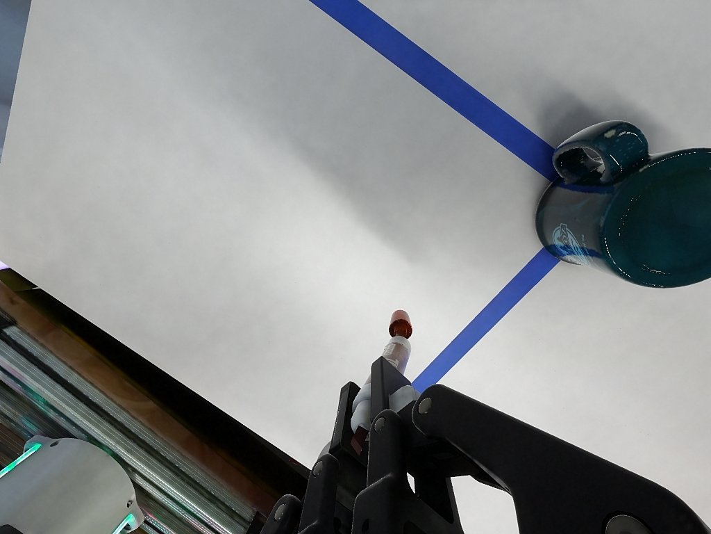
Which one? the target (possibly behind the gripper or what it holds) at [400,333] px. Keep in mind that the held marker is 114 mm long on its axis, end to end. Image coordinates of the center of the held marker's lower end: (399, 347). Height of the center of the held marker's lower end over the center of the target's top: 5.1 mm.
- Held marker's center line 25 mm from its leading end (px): (394, 359)
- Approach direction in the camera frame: [0.15, -0.26, 0.95]
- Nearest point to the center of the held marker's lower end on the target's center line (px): (400, 337)
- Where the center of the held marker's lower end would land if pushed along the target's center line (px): (399, 343)
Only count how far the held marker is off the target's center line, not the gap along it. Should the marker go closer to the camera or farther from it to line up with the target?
Closer
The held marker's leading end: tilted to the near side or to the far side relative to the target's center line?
Far side
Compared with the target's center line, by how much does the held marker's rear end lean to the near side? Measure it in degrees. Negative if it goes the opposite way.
13.6
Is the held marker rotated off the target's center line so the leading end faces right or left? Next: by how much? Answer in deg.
Right, 7.8°
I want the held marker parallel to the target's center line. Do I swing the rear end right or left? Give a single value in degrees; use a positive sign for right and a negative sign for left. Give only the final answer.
7.8
